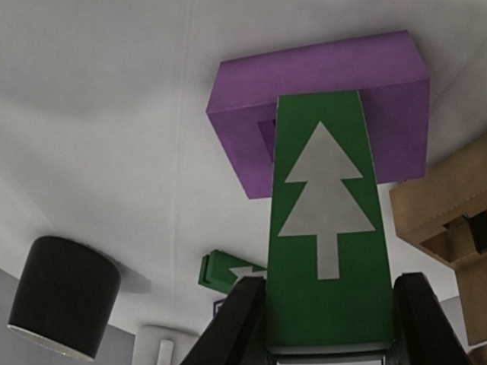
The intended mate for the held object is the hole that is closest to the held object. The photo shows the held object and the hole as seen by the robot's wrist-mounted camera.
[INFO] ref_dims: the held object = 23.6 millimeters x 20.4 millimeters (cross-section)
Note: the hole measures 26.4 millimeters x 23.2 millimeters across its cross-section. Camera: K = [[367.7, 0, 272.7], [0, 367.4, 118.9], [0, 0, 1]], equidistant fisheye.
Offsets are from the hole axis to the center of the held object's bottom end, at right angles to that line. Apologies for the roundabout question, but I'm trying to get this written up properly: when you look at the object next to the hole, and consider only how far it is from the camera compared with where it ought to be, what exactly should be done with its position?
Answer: Move it farther from the camera
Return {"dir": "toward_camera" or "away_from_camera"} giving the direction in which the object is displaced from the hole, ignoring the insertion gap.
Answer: {"dir": "toward_camera"}
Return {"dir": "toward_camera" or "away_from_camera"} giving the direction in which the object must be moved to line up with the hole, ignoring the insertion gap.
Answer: {"dir": "away_from_camera"}
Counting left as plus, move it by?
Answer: 6.1 mm
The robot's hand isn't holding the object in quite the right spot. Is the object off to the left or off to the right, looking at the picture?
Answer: It's off to the right.
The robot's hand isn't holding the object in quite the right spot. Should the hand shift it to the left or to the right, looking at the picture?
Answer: It should shift it to the left.
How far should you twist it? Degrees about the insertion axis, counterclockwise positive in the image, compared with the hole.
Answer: +6
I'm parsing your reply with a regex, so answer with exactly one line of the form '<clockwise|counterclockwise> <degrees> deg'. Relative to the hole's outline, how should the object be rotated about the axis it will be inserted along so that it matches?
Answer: counterclockwise 6 deg
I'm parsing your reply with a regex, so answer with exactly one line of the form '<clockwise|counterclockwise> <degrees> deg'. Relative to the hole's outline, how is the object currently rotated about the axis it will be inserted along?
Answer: clockwise 6 deg
